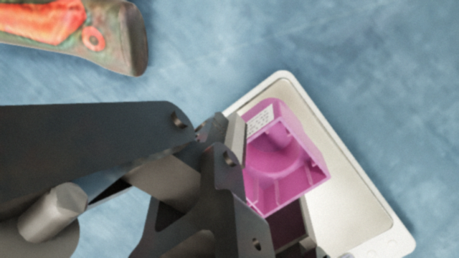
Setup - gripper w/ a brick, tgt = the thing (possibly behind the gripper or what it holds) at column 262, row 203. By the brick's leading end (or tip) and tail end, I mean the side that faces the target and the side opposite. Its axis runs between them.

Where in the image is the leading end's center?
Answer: (244, 147)
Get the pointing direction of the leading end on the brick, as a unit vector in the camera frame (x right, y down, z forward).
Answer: [0.08, -0.40, 0.91]
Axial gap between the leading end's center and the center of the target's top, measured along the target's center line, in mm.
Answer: 5.6 mm
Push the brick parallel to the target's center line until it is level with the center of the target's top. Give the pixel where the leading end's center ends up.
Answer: (245, 143)
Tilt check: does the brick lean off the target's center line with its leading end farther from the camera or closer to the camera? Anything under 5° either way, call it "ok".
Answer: closer
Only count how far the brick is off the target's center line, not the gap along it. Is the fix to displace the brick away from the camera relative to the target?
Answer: Yes
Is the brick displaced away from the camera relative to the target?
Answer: No
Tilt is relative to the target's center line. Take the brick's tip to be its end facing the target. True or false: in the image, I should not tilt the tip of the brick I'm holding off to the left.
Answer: True
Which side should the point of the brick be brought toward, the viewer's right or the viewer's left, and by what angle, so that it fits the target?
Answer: The viewer's right, 5°
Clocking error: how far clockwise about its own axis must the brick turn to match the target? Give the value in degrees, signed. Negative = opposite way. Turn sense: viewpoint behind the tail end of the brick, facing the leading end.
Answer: 1
